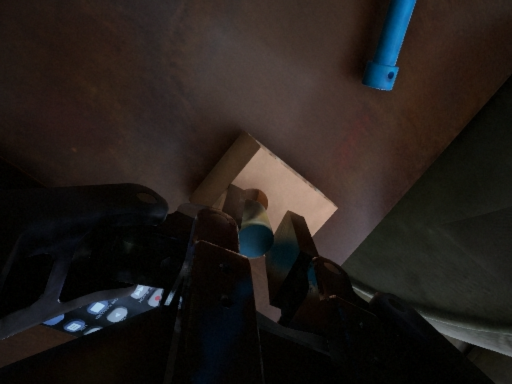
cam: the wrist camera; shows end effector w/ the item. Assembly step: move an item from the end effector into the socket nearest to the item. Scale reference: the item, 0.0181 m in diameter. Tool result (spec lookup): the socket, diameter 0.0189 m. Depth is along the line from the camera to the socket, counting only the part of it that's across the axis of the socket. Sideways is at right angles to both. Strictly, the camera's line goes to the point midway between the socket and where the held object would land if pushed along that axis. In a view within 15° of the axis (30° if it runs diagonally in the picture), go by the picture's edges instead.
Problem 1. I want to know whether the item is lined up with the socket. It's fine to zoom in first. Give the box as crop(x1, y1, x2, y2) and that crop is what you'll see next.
crop(200, 150, 300, 250)
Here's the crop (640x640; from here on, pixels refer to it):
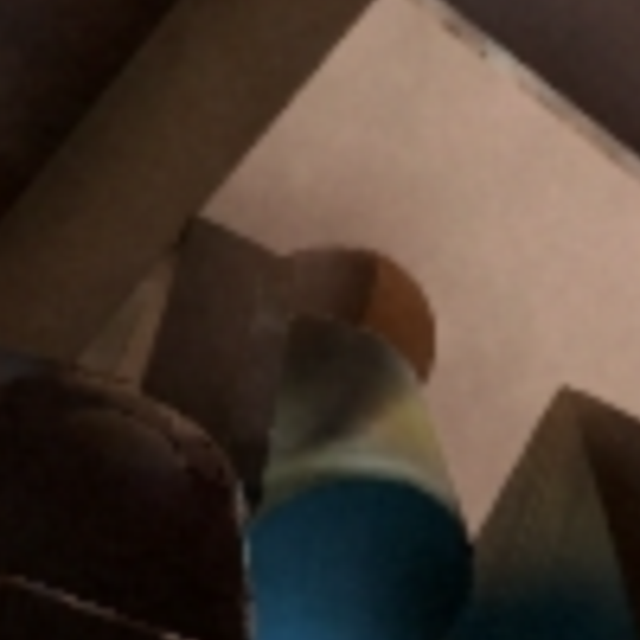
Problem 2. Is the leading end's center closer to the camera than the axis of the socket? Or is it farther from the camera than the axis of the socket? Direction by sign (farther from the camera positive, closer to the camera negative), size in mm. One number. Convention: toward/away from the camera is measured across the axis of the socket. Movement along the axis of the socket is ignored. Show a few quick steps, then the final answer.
Leading end at [293, 421], socket at [310, 366]
Gap along the axis ≈ 2.7 mm
Pushed straight in, it lands at [280, 401]
Its miss has a component of 12.7 px farther from the camera
Scale that way ≈ 11.34 px/mm
Offset = 12.7 / 11.34 = 1.1 mm
Final answer: 1.1
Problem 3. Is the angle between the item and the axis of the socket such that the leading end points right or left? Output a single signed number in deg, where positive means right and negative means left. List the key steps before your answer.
Leading end at [293, 421]
10 mm back along its center line: [314, 508]
If it were straight, that would be at [345, 503]
The difference has a component of 29.3 px left
At about 15.44 px/mm, that's 29.3 / 15.44 = 1.9 mm
Its back end leans asin(1.9 / 10) = 11° that way, so its leading end points right
Final answer: 11
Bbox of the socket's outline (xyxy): [180, 246, 435, 480]
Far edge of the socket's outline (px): [367, 454]
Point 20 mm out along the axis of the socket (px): [421, 530]
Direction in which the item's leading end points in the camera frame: [-0.16, -0.50, 0.85]
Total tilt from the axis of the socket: 12°
